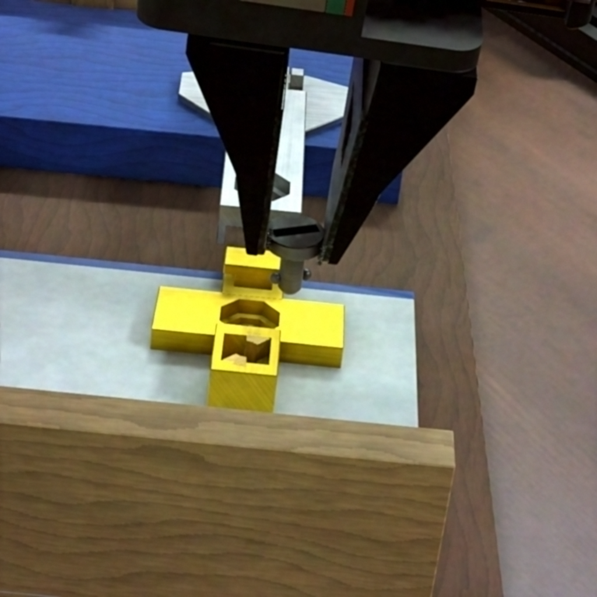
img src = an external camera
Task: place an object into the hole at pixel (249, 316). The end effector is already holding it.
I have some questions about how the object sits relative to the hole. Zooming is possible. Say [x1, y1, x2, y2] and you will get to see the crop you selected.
[180, 190, 400, 410]
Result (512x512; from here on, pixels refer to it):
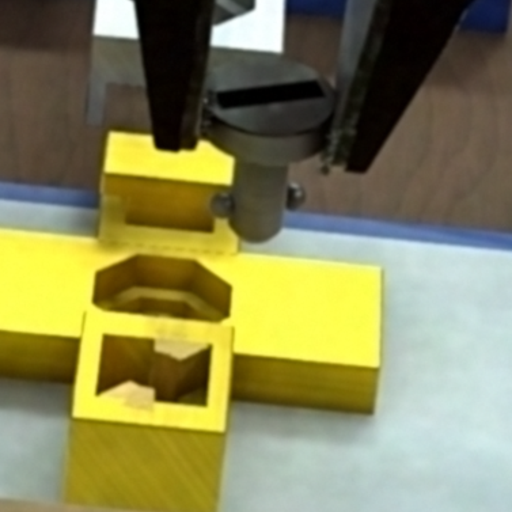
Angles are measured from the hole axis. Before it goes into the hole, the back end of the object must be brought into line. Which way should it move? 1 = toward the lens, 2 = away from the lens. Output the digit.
2
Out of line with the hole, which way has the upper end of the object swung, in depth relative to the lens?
Toward the lens
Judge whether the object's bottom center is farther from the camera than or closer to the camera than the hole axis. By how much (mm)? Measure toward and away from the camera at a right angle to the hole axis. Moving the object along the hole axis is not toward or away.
1.4 mm closer
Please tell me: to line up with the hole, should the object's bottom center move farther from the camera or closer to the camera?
Farther
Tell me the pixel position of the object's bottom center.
[254, 233]
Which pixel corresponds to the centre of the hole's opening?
[162, 294]
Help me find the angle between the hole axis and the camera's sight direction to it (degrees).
56.4
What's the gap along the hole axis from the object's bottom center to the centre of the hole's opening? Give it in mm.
9.9 mm
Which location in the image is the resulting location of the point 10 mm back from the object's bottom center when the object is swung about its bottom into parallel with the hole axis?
[263, 154]
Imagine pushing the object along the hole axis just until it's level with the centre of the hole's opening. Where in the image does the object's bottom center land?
[245, 310]
